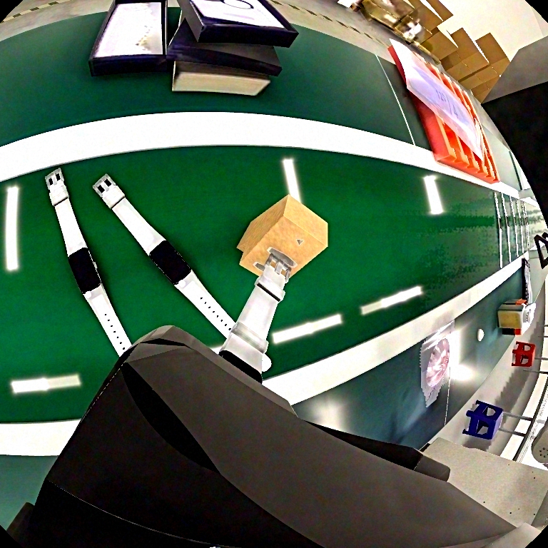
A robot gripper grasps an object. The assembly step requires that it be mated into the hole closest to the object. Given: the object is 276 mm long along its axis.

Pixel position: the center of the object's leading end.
(281, 261)

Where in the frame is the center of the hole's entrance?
(282, 257)

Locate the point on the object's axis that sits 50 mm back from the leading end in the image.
(262, 301)

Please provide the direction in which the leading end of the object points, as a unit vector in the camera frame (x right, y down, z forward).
[0.25, -0.52, 0.82]

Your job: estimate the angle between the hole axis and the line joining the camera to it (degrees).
42°

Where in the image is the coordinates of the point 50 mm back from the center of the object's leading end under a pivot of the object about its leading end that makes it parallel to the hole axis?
(270, 314)

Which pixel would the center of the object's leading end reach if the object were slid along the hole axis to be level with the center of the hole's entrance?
(282, 256)

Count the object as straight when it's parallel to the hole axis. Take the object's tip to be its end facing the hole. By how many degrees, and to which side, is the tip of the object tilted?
7° to the right

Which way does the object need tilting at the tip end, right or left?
Left

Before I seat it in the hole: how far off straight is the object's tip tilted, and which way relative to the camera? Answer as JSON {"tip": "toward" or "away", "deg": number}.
{"tip": "away", "deg": 12}

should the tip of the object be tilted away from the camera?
no
